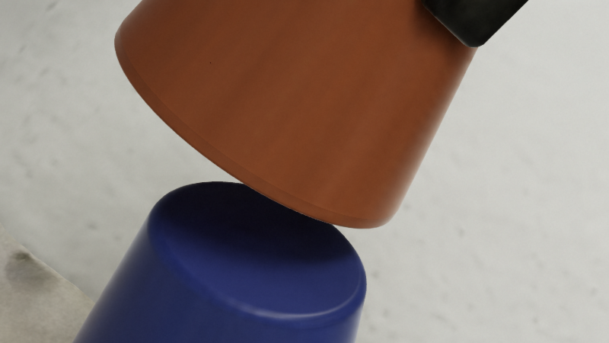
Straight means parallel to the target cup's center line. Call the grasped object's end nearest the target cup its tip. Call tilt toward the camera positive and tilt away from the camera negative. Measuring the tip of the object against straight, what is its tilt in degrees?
+11°
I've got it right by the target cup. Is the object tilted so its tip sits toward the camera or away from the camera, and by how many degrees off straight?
Tip toward the camera, 11°
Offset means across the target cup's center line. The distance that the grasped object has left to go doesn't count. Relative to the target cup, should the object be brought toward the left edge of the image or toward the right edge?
It should be brought toward the right edge.
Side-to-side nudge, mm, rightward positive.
11.4 mm
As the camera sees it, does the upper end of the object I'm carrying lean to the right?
Yes
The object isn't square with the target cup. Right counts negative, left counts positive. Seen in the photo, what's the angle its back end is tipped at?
-13°
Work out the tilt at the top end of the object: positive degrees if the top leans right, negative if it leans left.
+13°
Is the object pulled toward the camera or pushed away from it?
pushed
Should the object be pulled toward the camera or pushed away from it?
pulled
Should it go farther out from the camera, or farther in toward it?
Farther in toward the camera, 20.0 mm.
